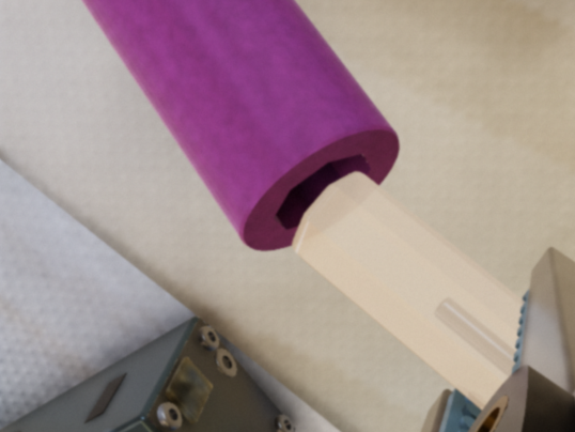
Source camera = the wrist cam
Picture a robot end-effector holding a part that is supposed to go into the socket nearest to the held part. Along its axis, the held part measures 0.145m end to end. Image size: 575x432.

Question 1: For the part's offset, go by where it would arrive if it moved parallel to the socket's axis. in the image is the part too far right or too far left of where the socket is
too far left
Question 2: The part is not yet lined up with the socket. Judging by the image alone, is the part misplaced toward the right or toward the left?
Toward the left
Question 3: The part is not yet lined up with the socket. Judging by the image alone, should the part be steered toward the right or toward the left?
Toward the right
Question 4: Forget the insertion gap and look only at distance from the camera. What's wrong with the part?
Too close to the camera.
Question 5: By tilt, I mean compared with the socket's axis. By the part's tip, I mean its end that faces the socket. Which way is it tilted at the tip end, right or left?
left
